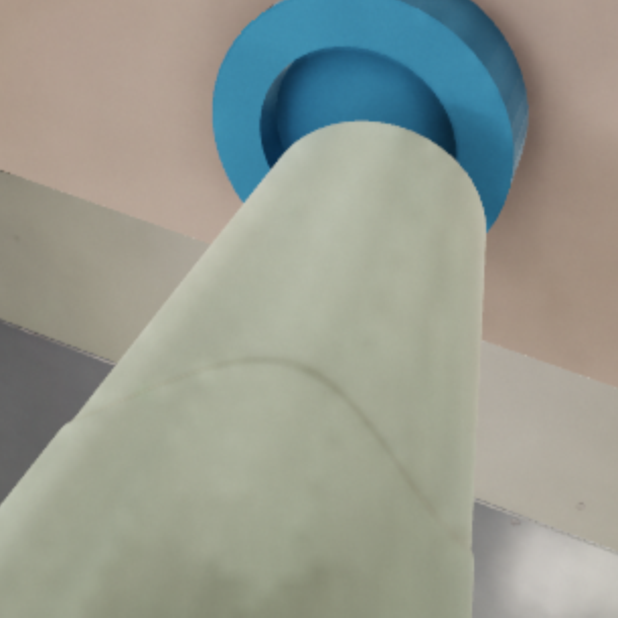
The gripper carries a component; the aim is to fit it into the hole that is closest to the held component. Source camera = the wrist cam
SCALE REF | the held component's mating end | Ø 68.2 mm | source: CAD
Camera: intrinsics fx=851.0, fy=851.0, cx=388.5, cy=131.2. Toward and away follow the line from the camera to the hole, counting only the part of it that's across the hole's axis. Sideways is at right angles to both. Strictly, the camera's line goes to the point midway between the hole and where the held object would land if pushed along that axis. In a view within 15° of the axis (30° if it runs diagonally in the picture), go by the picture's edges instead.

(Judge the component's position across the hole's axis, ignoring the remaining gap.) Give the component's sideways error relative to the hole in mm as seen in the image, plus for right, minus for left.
+18 mm

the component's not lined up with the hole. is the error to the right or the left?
to the right

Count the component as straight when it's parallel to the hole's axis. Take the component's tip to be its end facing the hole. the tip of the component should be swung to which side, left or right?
right

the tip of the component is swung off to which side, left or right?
left

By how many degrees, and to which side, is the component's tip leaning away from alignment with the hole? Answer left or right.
6 degrees, left
